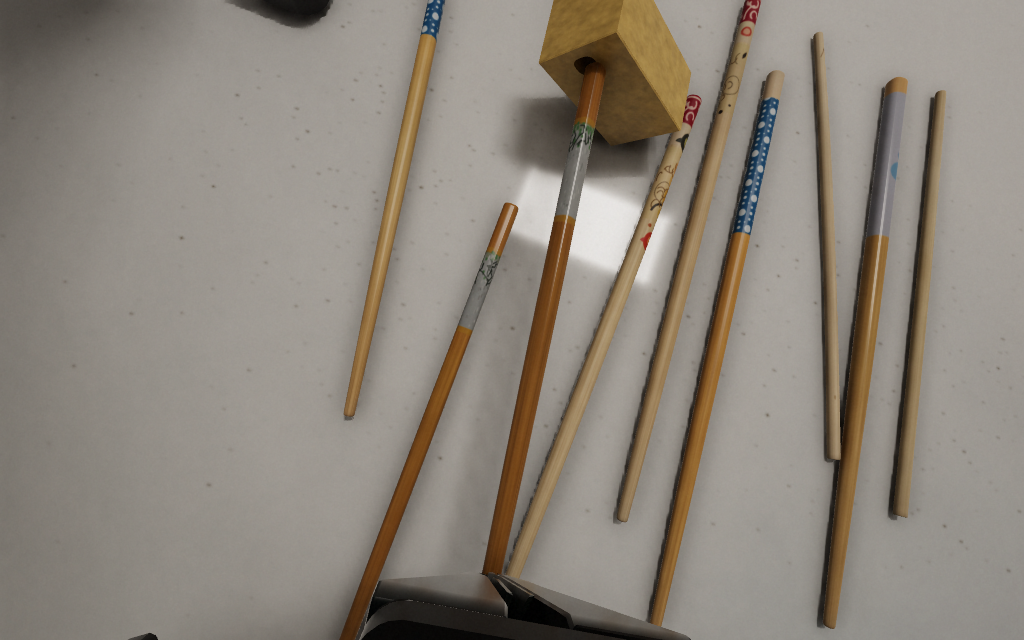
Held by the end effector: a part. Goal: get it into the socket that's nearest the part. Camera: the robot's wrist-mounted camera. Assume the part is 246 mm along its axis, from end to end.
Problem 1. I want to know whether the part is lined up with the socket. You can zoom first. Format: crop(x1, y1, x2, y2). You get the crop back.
crop(560, 30, 670, 140)
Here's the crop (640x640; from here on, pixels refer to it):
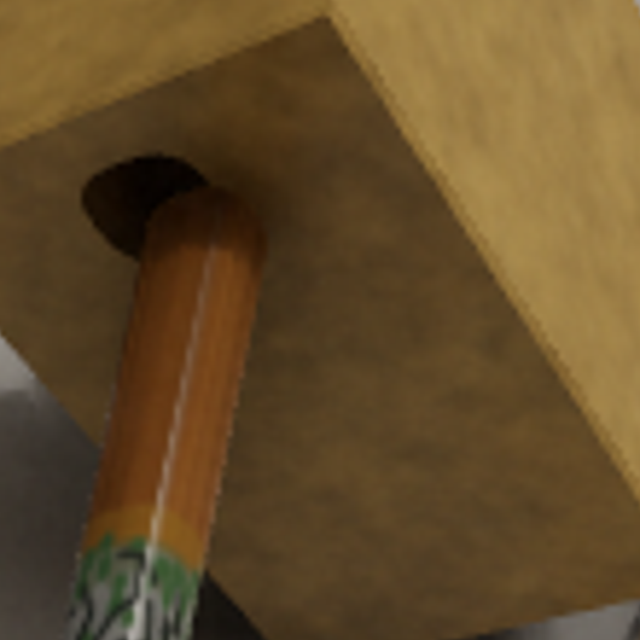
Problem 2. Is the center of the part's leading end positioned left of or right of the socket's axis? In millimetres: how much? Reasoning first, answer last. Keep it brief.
Leading end at (210,222), socket at (153,209)
Gap along the axis ≈ 0.5 mm
Pushed straight in, it lands at (212,215)
Its miss has a component of 58.5 px right
Scale that way ≈ 16.69 px/mm
Offset = 58.5 / 16.69 = 3.5 mm
Final answer: Right, 3.5 mm
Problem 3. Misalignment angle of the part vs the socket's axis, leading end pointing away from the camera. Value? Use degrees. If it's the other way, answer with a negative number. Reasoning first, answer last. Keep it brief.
Leading end at (210,222)
20 mm back along its center line: (147,526)
If it were straight, that would be at (145,522)
The difference has a component of 3.9 px away from the camera
At about 10.47 px/mm, that's 3.9 / 10.47 = 0.4 mm
Its rear end leans asin(0.4 / 20) = 1° that way, so its leading end points toward the camera
Final answer: -1
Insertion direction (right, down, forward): [0.22, -0.96, 0.15]
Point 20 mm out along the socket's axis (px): (87,507)
